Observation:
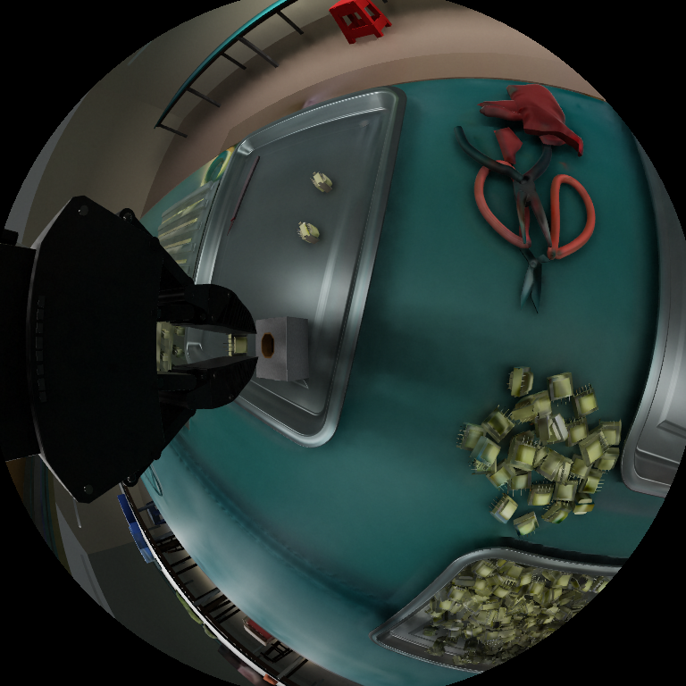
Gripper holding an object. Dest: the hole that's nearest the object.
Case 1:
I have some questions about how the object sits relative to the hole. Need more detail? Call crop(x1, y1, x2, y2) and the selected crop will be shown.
crop(200, 310, 300, 410)
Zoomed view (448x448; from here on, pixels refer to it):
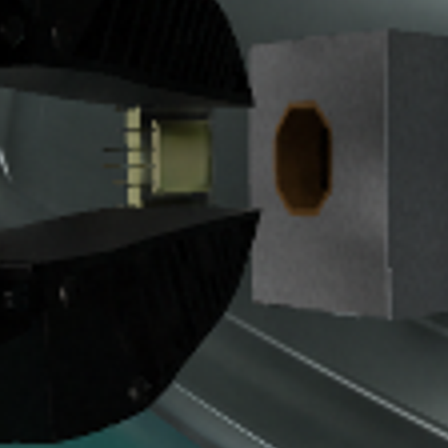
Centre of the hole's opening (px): (302, 159)
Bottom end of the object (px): (207, 156)
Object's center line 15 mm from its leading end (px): (130, 157)
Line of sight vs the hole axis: 48.3°
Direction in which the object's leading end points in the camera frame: [0.68, -0.01, 0.73]
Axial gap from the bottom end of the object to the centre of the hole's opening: 21.8 mm
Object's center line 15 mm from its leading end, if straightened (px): (139, 156)
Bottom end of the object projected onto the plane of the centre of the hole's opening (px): (297, 156)
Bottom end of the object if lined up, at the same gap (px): (213, 159)
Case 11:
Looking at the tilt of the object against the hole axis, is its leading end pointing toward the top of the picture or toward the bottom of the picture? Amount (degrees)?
Up, 0.5°
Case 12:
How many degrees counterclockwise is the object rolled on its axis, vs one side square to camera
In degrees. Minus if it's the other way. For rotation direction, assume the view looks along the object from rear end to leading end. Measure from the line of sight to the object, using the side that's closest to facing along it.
-0.1
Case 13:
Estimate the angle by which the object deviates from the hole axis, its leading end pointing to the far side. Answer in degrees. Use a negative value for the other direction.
-12.2
